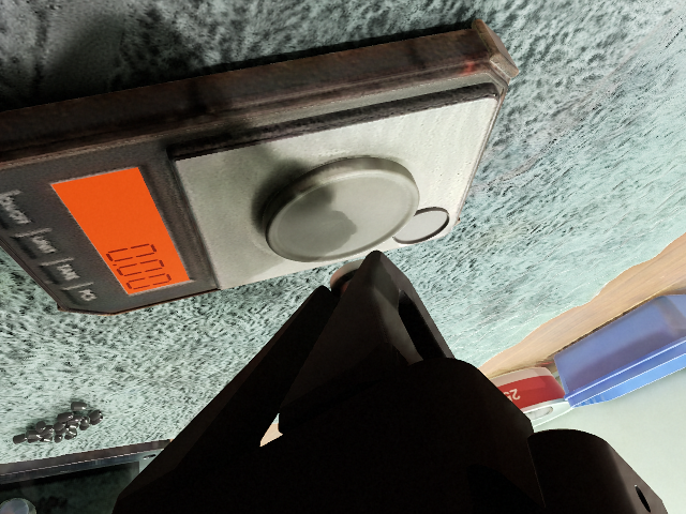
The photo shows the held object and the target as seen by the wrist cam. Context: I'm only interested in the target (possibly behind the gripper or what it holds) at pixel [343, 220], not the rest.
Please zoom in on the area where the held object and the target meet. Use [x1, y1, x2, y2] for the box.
[200, 60, 500, 360]
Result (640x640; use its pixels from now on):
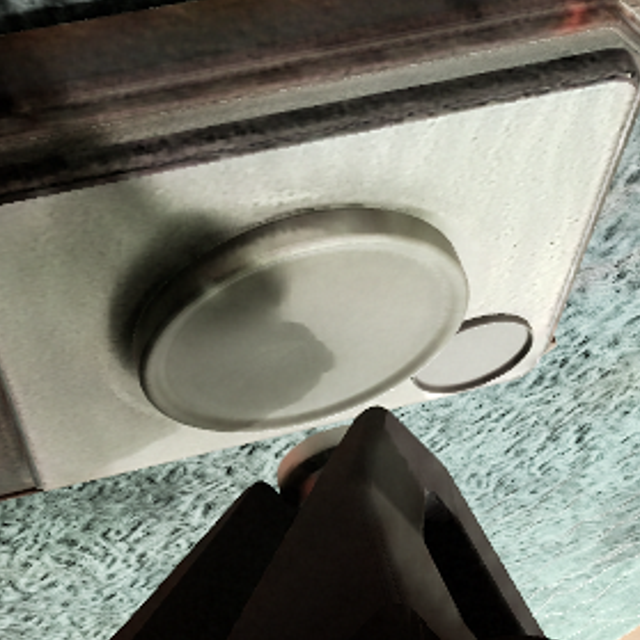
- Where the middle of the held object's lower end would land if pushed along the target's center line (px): (303, 353)

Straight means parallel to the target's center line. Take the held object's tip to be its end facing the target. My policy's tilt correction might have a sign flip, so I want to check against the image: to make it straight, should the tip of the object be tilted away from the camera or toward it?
The tip should be tilted toward the camera.
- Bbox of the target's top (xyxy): [139, 232, 468, 430]
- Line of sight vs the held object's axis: 57°
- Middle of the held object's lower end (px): (339, 462)
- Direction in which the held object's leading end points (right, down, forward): [-0.24, -0.78, 0.58]
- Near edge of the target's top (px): (275, 247)
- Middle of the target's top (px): (306, 341)

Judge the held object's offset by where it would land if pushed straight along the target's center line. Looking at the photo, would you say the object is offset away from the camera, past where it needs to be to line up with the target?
Yes
